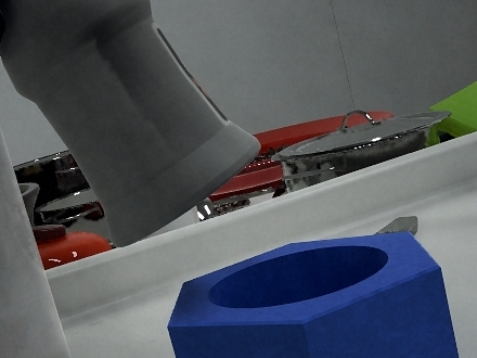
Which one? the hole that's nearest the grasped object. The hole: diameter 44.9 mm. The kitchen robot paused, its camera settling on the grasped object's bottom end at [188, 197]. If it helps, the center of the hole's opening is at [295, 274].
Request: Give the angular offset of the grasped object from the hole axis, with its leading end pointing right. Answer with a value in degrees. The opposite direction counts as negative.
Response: 20

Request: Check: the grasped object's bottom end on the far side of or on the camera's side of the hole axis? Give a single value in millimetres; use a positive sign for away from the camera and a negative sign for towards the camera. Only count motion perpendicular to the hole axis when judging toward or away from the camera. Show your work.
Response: Leading end at [188, 197], hole at [295, 274]
Gap along the axis ≈ 24.9 mm
Pushed straight in, it lands at [212, 290]
Its miss has a component of 4.7 px away from the camera
Scale that way ≈ 1.04 px/mm
Offset = 4.7 / 1.04 = 4.5 mm
Final answer: 4.5

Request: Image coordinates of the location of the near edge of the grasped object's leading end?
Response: [186, 212]

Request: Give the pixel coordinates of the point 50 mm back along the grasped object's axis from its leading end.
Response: [70, 28]

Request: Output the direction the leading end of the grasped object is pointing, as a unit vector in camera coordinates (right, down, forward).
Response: [0.58, 0.80, 0.15]

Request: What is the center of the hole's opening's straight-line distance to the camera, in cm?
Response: 19.5 cm
